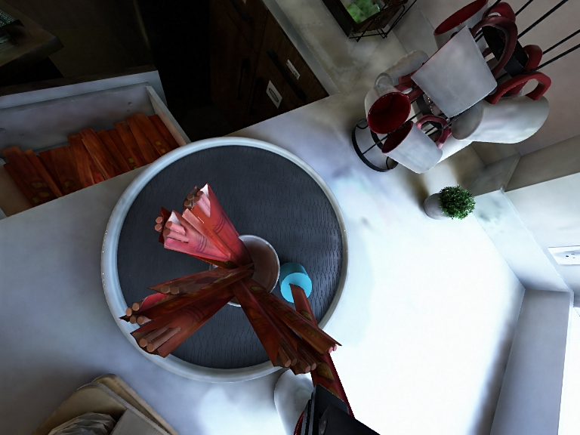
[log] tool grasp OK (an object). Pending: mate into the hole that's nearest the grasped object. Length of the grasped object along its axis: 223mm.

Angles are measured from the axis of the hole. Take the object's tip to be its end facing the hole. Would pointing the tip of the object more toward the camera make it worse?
No
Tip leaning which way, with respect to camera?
Away from the camera.
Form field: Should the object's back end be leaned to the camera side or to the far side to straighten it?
The back end should be leaned 5° to the far side.
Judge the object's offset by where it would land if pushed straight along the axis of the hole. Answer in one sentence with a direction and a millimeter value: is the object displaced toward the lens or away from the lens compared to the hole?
It is displaced 4.7 mm toward the lens.
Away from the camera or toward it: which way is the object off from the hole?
toward
